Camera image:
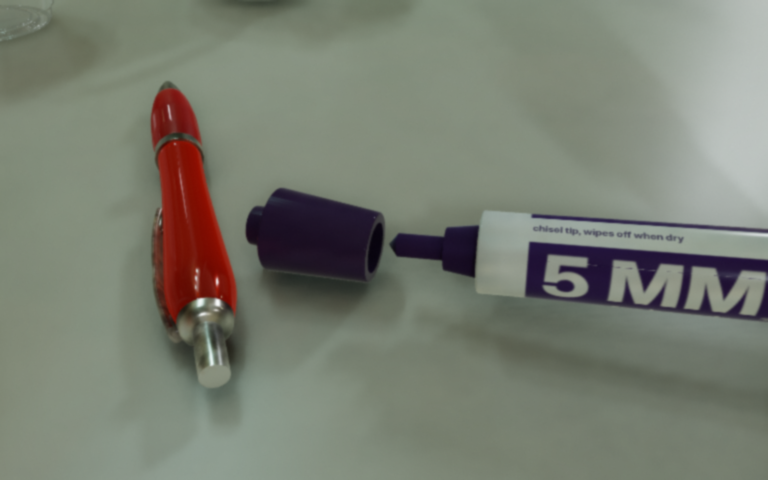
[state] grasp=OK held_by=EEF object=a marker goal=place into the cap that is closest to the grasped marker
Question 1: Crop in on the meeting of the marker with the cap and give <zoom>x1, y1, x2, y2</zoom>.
<zoom>330, 130, 560, 360</zoom>
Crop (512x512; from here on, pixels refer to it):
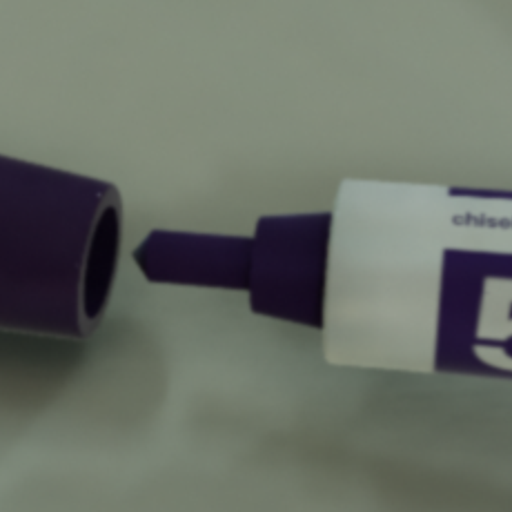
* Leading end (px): (131, 253)
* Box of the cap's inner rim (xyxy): [83, 206, 117, 318]
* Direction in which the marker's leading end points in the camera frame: [-0.97, -0.08, 0.22]
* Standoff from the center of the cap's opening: 4 mm
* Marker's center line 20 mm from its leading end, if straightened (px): (340, 293)
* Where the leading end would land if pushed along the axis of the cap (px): (95, 247)
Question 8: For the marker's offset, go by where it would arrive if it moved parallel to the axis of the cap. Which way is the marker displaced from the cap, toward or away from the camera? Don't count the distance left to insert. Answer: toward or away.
toward
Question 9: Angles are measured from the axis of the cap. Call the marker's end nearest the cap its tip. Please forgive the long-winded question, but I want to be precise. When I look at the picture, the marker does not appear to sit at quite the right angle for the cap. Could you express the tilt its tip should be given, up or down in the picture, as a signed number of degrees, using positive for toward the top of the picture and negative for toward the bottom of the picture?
+5.7°
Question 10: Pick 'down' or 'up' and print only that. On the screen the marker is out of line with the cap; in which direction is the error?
up
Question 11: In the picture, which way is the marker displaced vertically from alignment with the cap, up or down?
Up
